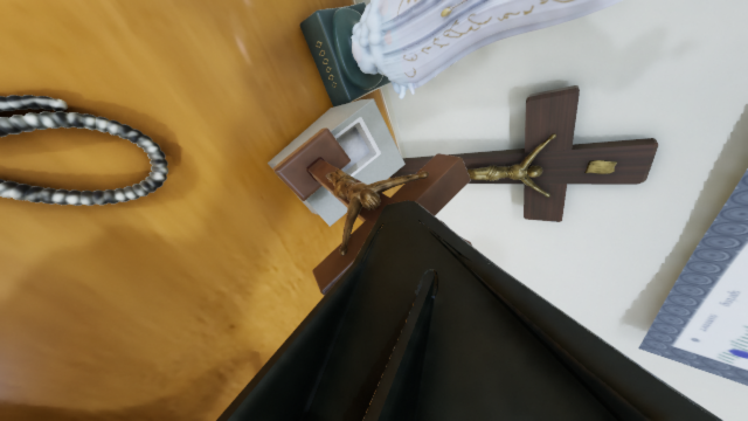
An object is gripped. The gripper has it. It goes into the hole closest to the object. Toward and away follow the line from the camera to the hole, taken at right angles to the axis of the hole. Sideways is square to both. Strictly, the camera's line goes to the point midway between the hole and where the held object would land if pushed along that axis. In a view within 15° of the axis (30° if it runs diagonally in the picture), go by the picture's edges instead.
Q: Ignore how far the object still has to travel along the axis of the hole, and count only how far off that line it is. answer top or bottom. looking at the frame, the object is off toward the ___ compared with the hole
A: bottom
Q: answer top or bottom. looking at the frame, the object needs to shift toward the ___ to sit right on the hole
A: top
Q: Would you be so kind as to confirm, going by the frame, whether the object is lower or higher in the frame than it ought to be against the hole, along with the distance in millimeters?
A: Lower, 21 mm
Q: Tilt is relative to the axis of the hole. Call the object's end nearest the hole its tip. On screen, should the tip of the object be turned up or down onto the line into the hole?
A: up
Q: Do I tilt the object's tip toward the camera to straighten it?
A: Yes.
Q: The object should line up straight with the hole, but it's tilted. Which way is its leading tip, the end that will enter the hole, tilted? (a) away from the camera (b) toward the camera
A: a
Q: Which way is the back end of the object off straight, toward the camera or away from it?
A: Toward the camera, by 3°.
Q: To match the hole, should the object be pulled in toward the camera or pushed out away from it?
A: Pushed out
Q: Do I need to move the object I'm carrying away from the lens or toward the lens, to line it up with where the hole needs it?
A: I need to move it away from the lens.
